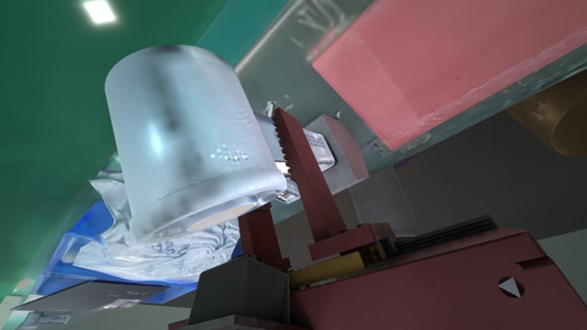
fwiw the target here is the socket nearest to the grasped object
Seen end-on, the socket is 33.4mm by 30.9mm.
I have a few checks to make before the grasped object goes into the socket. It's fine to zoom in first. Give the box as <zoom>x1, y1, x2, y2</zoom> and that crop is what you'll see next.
<zoom>180, 70, 370, 260</zoom>
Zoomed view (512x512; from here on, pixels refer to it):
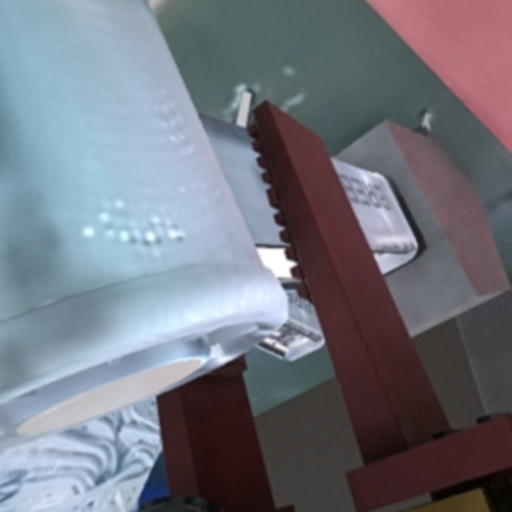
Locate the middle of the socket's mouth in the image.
(373, 230)
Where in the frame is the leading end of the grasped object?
(364, 231)
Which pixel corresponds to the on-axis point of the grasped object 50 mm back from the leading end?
(290, 222)
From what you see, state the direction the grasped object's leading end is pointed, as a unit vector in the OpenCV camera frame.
[0.48, 0.01, 0.88]
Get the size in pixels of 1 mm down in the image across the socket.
2.8
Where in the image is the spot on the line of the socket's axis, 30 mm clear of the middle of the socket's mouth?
(331, 228)
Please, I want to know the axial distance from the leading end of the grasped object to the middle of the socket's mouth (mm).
11.4 mm
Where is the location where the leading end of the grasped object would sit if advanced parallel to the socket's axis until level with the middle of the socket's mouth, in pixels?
(379, 231)
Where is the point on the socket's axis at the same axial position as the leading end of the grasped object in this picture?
(358, 229)
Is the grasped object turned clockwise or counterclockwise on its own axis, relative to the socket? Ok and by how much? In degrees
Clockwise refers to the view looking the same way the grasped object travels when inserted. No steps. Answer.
Clockwise, 1 degree
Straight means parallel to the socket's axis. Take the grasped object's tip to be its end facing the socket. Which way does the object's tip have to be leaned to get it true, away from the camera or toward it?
Toward
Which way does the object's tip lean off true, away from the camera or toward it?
Away
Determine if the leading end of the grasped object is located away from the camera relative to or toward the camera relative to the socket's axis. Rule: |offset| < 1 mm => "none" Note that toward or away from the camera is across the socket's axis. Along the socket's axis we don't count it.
Toward
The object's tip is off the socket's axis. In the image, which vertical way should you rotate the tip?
Up
